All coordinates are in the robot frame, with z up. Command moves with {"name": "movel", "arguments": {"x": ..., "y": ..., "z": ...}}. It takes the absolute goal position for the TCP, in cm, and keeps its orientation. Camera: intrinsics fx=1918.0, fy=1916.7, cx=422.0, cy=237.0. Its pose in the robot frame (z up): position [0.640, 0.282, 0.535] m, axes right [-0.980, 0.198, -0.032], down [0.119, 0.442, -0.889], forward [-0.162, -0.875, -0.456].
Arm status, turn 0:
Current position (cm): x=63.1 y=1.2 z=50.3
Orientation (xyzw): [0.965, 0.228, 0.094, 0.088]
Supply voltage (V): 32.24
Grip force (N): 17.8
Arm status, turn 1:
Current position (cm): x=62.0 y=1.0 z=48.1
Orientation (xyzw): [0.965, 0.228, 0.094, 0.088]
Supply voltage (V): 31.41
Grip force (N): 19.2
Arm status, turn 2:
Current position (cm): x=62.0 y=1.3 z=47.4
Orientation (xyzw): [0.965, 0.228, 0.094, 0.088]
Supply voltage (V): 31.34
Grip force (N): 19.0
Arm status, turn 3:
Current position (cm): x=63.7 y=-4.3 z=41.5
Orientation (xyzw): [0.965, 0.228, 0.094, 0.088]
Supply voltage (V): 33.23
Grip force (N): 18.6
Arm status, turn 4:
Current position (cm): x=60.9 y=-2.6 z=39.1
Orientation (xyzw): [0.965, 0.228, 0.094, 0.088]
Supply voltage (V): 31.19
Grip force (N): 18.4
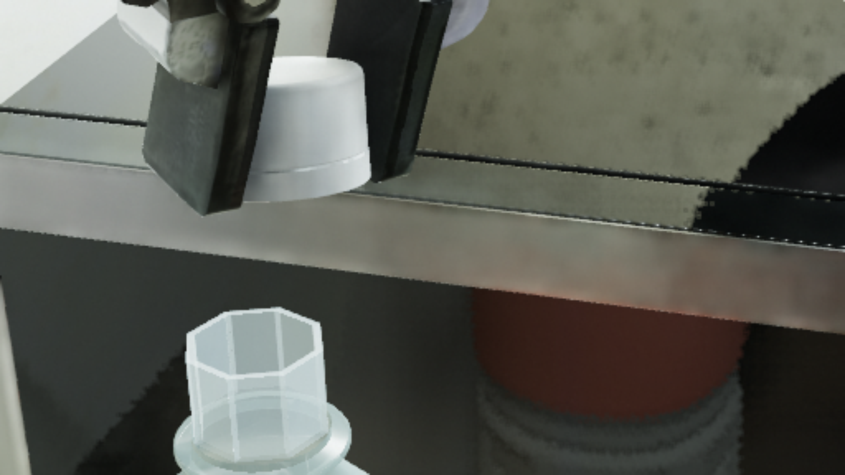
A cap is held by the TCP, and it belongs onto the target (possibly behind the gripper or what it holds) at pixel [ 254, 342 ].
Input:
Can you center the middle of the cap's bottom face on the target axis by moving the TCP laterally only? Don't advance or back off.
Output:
{"name": "movel", "arguments": {"x": 61.7, "y": -1.6, "z": 39.1}}
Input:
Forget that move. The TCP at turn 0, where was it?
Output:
x=63.1 y=1.2 z=50.3
